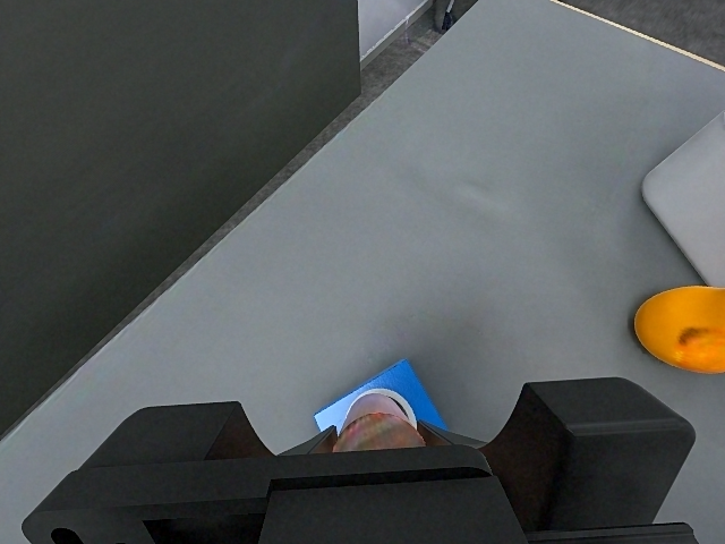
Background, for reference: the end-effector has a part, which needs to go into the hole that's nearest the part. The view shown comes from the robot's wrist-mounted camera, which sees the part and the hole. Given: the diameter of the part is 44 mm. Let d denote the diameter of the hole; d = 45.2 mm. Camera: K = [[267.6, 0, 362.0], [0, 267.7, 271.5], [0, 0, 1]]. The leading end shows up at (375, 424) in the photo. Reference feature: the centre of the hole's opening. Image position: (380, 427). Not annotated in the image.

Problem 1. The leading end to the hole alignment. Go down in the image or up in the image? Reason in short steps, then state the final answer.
Leading end at (375, 424), hole at (380, 427)
Gap along the axis ≈ 2.0 mm
Pushed straight in, it lands at (375, 424)
Its miss has a component of 3.2 px up in the image
Scale that way ≈ 1.49 px/mm
Offset = 3.2 / 1.49 = 2.1 mm
Answer: Down
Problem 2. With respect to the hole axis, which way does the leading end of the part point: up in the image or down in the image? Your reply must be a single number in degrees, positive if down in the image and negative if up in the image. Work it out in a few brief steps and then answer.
Leading end at (375, 424)
50 mm back along its center line: (377, 442)
If it were straight, that would be at (376, 443)
The difference has a component of 1.4 px up in the image
At about 1.99 px/mm, that's 1.4 / 1.99 = 0.7 mm
Its back end leans asin(0.7 / 50) = 1° that way, so its leading end points down in the image
Answer: 1
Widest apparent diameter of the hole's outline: 68 px
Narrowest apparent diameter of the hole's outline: 59 px
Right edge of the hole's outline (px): (410, 427)
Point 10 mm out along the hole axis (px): (381, 430)
